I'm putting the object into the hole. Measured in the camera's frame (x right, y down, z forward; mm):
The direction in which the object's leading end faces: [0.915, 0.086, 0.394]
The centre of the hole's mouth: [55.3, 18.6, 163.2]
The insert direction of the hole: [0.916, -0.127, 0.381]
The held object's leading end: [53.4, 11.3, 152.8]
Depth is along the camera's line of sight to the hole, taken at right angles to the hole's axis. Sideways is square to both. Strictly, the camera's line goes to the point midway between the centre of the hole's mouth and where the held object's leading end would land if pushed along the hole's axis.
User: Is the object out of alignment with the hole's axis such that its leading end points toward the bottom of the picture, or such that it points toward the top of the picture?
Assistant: down
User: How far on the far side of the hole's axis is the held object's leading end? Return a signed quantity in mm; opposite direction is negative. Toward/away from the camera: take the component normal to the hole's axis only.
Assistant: -10.4
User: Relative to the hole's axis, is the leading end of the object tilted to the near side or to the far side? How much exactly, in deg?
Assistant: 3 deg to the far side
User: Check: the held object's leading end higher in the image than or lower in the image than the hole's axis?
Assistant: higher
